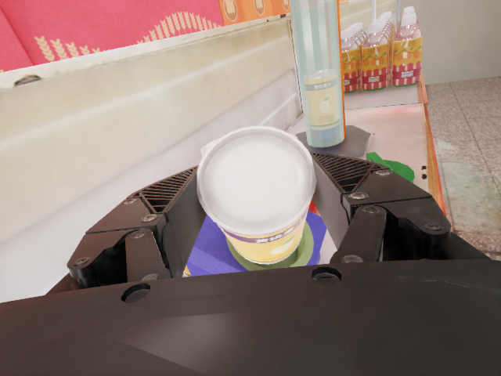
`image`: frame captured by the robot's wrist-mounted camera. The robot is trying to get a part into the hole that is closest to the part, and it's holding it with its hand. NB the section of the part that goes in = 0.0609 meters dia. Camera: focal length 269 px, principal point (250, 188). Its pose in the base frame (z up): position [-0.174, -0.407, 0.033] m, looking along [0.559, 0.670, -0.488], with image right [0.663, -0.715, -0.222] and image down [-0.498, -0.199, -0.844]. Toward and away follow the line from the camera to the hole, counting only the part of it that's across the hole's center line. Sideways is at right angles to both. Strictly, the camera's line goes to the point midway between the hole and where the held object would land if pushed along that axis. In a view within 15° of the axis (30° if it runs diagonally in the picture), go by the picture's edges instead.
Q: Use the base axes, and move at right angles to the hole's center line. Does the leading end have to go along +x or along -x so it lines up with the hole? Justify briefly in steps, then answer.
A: Move right ≈ 6.6 mm, along [0.34, -0.81, -0.47]
Move to the far side ≈ 7.7 mm, along [0.94, 0.30, 0.17]
x: 6.6 × 0.34 + 7.7 × 0.94 = 9.5 mm
=> +x
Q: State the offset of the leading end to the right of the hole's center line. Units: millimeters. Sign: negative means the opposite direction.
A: -6.6
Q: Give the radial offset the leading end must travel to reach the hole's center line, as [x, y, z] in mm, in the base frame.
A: [9.5, -3.1, -1.8]
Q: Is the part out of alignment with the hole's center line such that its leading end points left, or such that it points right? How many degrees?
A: 8° right
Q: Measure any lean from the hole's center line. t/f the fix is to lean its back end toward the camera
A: false
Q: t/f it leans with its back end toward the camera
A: true
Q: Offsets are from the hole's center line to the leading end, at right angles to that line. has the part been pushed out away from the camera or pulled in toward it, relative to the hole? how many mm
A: pulled in toward the camera, 7.7 mm
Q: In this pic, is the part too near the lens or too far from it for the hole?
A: Too near
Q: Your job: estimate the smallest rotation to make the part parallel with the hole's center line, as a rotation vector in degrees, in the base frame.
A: [1, 19, 11]
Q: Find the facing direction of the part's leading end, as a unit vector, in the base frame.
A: [0.38, 0.45, -0.81]
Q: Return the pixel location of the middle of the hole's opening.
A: (270, 234)
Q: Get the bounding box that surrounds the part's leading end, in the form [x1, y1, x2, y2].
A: [228, 192, 302, 264]
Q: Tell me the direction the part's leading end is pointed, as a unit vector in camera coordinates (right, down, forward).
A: [0.11, 0.41, 0.91]
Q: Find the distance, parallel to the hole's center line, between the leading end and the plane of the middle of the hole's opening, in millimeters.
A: 19.8 mm
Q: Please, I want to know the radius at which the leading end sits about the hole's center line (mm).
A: 10.2
